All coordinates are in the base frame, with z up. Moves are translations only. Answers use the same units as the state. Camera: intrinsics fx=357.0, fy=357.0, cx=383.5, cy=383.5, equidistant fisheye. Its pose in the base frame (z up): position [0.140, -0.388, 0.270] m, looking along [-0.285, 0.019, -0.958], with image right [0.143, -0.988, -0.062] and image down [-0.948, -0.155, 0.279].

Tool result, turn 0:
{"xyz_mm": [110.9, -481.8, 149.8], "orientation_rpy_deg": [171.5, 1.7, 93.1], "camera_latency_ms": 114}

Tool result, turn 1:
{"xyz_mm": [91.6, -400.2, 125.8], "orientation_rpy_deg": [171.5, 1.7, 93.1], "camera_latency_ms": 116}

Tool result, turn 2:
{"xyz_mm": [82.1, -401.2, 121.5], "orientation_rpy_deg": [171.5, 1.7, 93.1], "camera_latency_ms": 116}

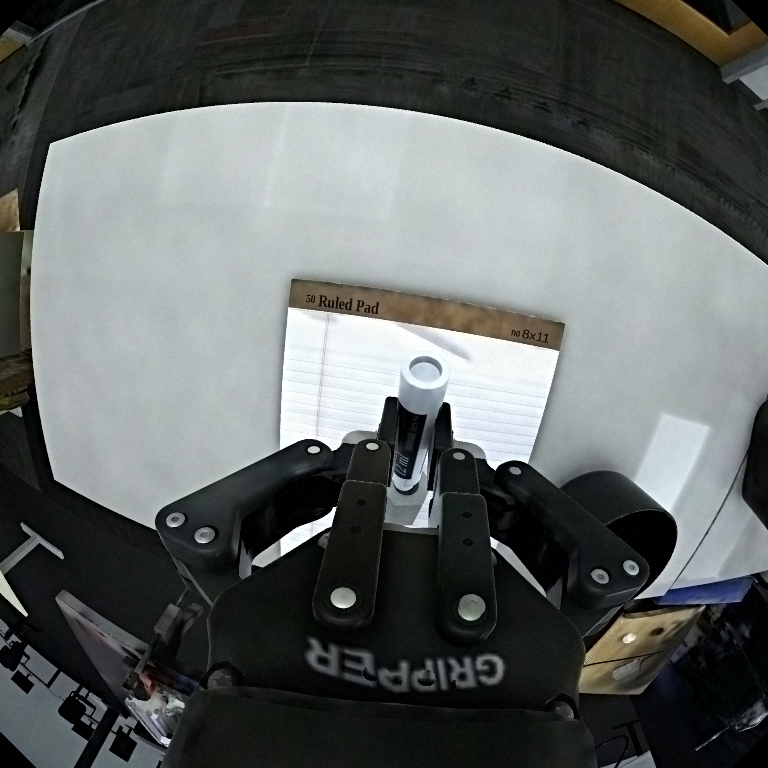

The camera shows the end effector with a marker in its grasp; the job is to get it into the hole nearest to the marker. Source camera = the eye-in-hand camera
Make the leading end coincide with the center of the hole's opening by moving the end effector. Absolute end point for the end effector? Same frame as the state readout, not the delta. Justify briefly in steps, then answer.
Now at [82.1, -401.2, 121.5]
Move by [-21.0, -4.6, -31.5]
x: 82.1 - 21.0 = 61.1
y: -401.2 - 4.6 = -405.8
z: 121.5 - 31.5 = 90.0
Final answer: [61.1, -405.8, 90.0]
